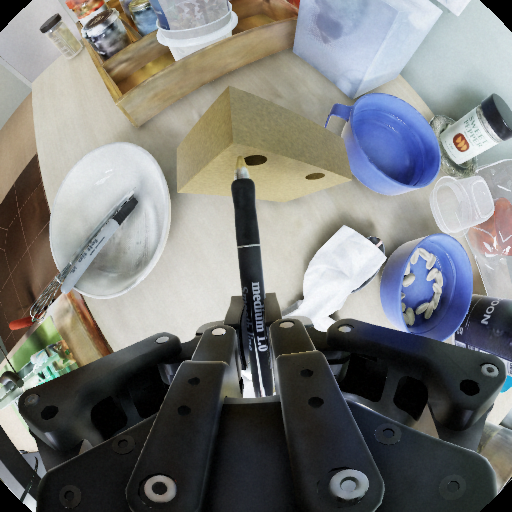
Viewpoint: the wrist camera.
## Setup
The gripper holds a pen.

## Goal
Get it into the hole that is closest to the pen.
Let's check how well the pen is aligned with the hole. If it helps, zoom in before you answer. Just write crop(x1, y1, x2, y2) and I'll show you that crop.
crop(190, 110, 310, 230)
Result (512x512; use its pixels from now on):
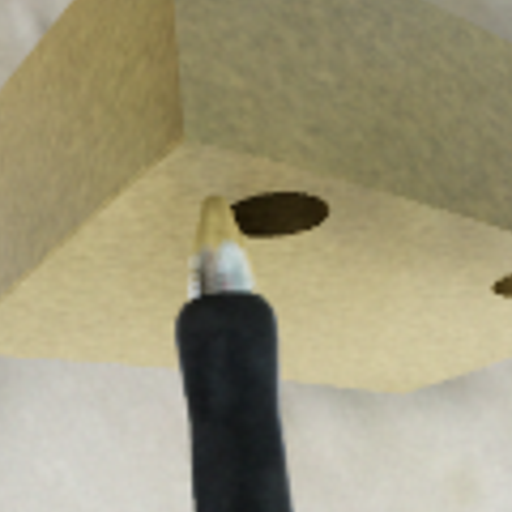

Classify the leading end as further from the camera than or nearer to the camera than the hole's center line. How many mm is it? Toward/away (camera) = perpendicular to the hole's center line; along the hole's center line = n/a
nearer, 7.2 mm

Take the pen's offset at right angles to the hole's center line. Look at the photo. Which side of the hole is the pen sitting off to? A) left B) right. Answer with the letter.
A

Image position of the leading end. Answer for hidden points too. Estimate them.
(214, 199)

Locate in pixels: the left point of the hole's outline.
(219, 221)

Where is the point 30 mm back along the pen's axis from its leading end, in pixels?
(236, 437)

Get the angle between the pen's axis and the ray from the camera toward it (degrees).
65 deg

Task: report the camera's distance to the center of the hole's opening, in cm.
13.0 cm

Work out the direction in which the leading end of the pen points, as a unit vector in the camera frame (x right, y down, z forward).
[-0.10, -1.00, 0.01]

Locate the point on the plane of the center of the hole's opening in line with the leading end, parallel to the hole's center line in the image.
(214, 197)

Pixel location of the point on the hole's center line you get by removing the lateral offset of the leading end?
(275, 217)
